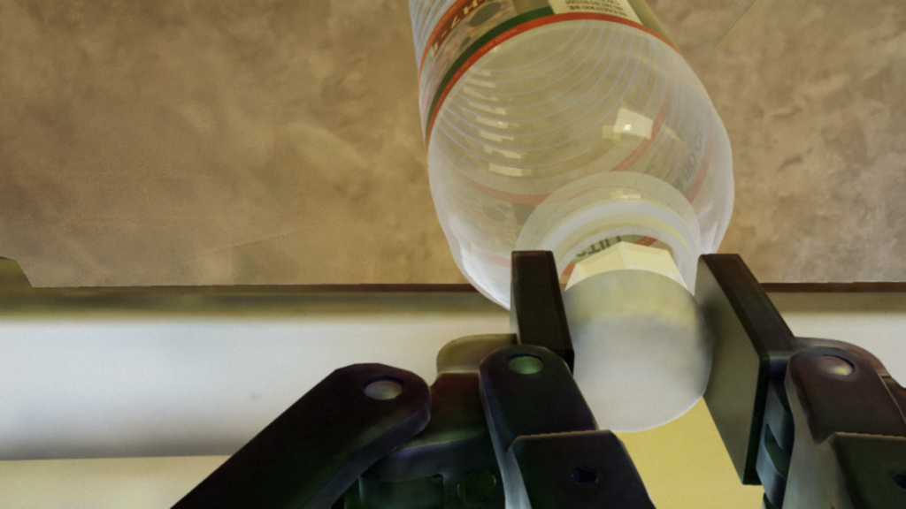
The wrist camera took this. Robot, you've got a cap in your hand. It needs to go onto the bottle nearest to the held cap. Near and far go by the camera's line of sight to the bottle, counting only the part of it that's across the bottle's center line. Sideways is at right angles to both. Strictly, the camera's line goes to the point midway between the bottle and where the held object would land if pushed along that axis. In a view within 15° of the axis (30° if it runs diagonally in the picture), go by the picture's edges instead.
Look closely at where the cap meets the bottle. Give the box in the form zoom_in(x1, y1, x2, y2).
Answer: zoom_in(500, 160, 780, 440)
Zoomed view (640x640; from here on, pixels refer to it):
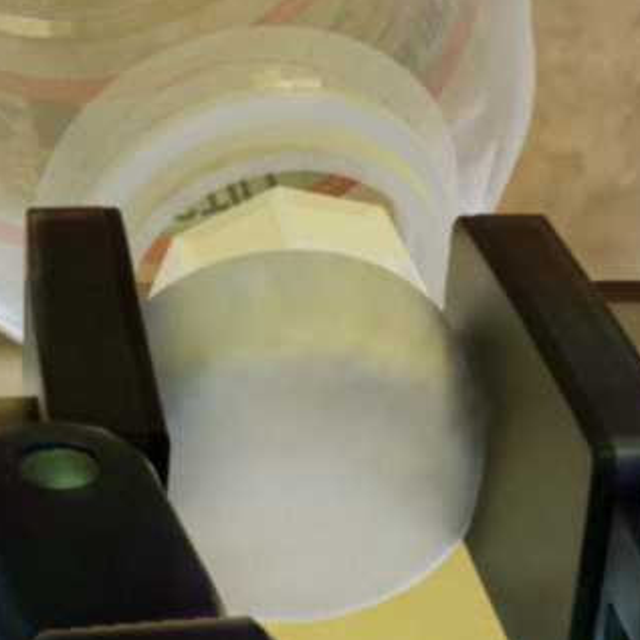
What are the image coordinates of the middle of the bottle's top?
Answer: (301, 361)
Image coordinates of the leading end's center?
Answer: (277, 399)
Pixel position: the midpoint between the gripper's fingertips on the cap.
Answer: (273, 330)
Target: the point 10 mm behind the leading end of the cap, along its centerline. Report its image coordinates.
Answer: (295, 486)
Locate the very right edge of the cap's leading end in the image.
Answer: (461, 346)
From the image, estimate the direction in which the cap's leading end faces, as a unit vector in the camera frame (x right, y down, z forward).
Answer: [0.01, -0.56, 0.83]
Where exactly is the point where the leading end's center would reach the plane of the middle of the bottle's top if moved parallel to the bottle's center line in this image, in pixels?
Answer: (267, 369)
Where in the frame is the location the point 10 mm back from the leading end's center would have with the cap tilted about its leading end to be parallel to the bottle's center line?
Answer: (308, 486)
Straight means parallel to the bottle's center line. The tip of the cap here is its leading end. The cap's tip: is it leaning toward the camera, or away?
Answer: away
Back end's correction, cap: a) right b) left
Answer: a
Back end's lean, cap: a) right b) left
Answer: b
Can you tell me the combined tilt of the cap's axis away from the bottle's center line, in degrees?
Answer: 5.6
